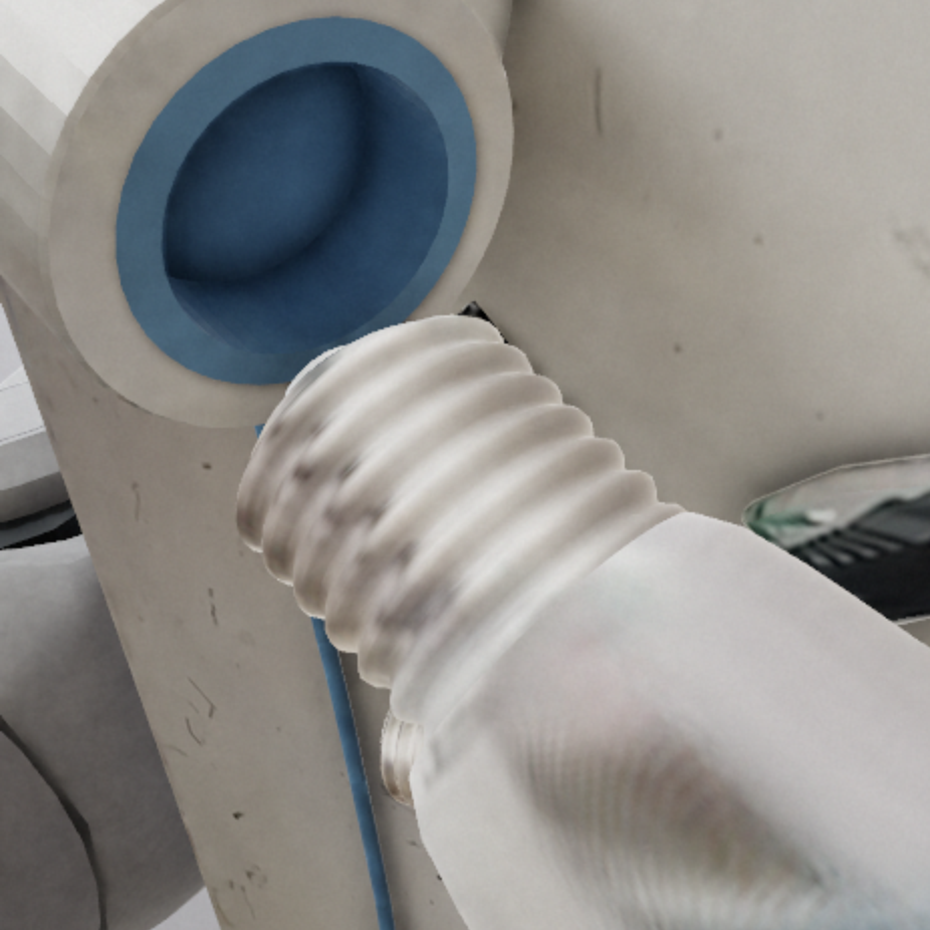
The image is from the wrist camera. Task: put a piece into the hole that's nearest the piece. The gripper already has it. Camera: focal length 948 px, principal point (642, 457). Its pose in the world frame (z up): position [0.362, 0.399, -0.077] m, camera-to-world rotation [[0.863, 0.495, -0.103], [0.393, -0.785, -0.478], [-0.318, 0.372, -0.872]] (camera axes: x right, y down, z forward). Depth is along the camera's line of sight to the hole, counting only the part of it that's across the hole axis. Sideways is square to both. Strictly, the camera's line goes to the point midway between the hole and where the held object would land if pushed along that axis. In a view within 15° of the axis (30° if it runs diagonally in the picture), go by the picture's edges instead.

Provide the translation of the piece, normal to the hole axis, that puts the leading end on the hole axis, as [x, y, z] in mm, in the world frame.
[2.0, 8.3, -6.0]
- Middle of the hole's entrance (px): (321, 220)
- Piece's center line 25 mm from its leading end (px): (514, 582)

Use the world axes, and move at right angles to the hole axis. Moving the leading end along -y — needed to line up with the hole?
No

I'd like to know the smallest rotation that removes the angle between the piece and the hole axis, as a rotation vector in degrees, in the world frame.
[-3, -5, 8]

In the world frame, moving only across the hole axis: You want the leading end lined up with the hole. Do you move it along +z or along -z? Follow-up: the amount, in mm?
6 mm -z
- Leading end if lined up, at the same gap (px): (405, 291)

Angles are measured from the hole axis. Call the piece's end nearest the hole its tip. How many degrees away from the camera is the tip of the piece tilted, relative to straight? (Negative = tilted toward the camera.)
-9°

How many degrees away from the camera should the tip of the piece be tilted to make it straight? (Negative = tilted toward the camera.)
9°
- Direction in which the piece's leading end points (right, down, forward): [-0.70, -0.68, 0.23]

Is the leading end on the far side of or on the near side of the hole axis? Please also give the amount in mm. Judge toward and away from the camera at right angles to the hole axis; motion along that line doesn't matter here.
0 mm

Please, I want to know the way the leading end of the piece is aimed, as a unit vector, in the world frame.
[-0.96, 0.15, -0.24]
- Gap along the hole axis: 13 mm

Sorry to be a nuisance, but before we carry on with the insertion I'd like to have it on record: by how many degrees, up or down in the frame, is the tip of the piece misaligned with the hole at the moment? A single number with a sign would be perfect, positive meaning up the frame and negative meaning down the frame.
+4°

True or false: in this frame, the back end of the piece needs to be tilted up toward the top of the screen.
True
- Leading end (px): (323, 377)
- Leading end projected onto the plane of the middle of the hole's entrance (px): (242, 301)
